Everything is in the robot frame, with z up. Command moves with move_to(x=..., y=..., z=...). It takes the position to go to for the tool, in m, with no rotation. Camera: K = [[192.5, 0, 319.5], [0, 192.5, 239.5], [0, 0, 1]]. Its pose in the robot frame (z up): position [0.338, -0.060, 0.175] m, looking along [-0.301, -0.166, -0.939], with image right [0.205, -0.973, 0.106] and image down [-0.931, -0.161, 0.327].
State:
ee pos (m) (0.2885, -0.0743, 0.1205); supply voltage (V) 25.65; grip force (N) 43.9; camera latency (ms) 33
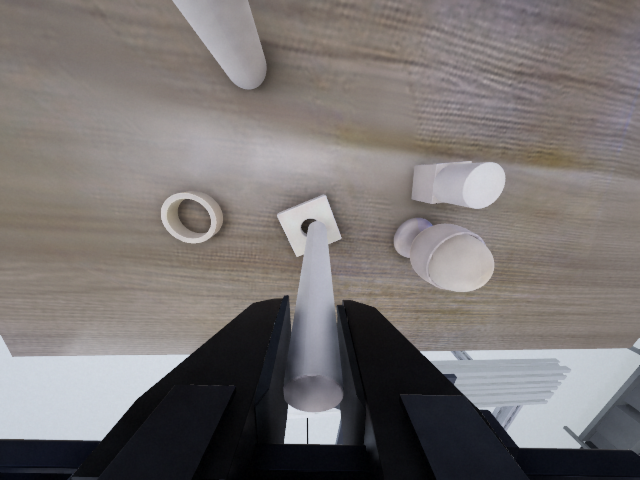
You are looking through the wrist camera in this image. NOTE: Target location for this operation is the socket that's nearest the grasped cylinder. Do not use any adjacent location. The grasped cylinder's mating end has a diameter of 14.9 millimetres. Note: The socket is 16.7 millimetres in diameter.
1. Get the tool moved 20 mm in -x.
move_to(x=0.2685, y=-0.0743, z=0.1205)

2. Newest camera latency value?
33 ms

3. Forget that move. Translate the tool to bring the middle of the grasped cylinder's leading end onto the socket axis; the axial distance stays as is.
move_to(x=0.2844, y=-0.0707, z=0.1205)
